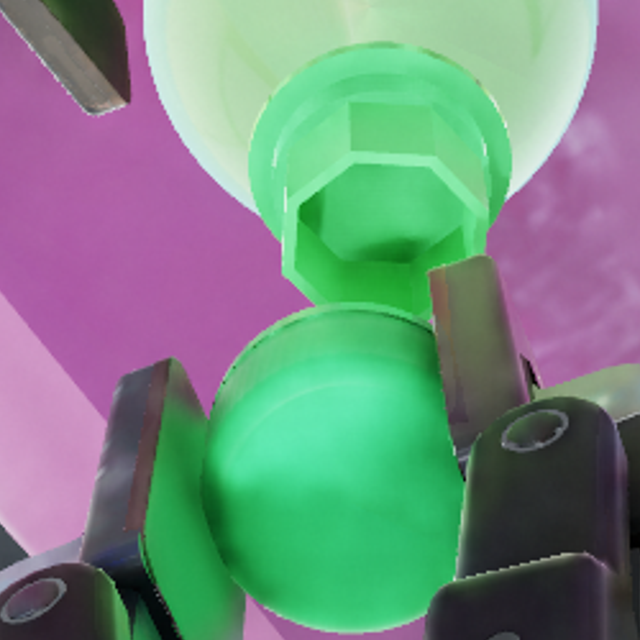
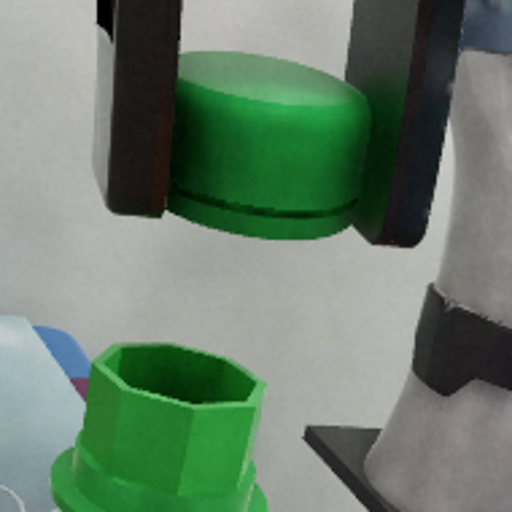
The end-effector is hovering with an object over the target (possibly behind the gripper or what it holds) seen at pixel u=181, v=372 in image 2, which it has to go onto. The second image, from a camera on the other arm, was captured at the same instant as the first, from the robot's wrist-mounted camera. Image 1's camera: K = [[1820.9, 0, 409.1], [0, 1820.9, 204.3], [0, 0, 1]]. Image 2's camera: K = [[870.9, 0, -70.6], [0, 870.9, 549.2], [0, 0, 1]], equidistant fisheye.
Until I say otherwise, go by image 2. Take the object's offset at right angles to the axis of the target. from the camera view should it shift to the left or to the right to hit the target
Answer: to the left
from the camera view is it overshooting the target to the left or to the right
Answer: to the right
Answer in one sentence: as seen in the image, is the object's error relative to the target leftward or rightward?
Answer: Its error is rightward.
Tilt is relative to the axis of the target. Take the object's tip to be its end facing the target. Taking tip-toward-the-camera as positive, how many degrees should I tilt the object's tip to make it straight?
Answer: 14 degrees
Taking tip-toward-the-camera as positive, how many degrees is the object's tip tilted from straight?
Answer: -14 degrees
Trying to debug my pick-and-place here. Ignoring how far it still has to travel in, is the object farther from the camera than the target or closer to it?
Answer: Farther
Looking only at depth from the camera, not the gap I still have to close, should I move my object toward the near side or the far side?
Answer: Toward the near side.
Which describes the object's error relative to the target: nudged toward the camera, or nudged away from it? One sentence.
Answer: It's nudged away from the camera.
